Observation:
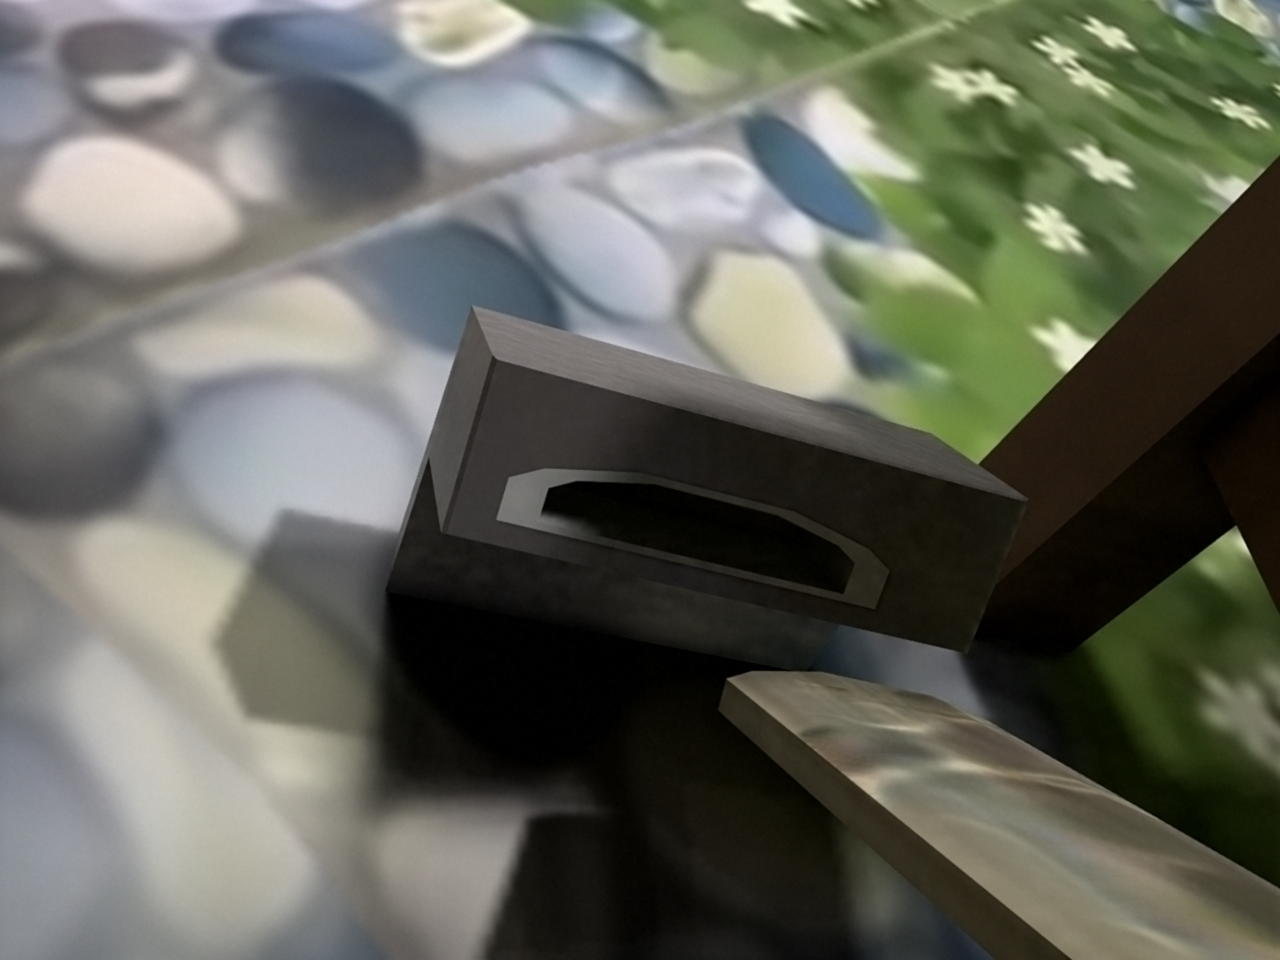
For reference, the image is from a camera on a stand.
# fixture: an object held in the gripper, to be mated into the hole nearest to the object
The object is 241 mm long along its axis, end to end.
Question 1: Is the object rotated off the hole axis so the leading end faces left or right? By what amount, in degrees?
left, 4 deg
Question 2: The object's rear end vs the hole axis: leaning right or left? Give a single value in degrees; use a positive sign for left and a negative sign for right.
-4
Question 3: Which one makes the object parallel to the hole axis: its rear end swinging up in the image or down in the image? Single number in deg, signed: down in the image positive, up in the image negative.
+11
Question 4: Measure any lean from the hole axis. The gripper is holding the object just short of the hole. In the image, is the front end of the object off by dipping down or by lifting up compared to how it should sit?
down
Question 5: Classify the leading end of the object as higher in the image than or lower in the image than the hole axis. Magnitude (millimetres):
lower, 28.2 mm
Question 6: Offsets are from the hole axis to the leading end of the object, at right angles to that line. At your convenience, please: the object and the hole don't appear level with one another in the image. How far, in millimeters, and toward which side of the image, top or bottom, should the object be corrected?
Toward the top, 28.2 mm
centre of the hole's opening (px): [705, 529]
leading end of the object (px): [870, 711]
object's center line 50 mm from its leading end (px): [1056, 837]
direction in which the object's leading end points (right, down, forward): [-0.25, -0.11, 0.96]
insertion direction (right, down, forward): [-0.19, -0.30, 0.93]
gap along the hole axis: 5.7 mm
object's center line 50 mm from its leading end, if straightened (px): [1026, 917]
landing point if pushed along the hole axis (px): [856, 694]
